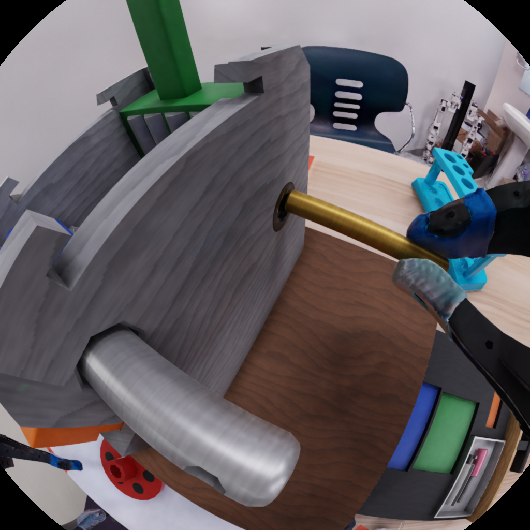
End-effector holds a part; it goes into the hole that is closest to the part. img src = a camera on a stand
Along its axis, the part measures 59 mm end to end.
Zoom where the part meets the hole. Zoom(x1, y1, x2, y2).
zoom(250, 150, 370, 270)
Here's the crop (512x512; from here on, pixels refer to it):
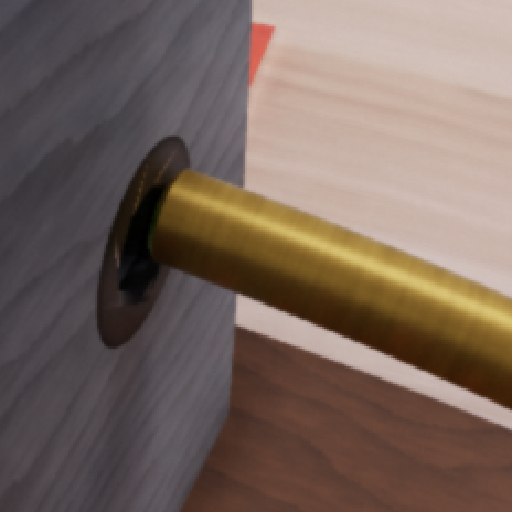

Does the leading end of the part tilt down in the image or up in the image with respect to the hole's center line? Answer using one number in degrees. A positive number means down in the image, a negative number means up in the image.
-2

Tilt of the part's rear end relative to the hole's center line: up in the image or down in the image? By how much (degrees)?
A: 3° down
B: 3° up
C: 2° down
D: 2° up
C

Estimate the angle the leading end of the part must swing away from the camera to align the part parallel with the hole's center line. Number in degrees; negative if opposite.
3

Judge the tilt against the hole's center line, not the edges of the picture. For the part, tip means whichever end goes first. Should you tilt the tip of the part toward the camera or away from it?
away

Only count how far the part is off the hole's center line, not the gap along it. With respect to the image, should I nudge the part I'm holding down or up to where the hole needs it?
down

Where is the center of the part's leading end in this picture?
[166, 213]

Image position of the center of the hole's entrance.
[145, 241]

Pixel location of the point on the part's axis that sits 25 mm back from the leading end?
[460, 331]

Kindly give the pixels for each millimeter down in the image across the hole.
12.3

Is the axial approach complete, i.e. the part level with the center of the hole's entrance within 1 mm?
Yes

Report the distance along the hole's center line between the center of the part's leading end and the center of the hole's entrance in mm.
0.8 mm

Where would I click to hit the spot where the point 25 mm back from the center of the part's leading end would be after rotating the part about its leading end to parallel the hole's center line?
[464, 322]

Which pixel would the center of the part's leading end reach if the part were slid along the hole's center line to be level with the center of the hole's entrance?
[157, 210]

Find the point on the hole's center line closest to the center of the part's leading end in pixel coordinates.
[154, 245]
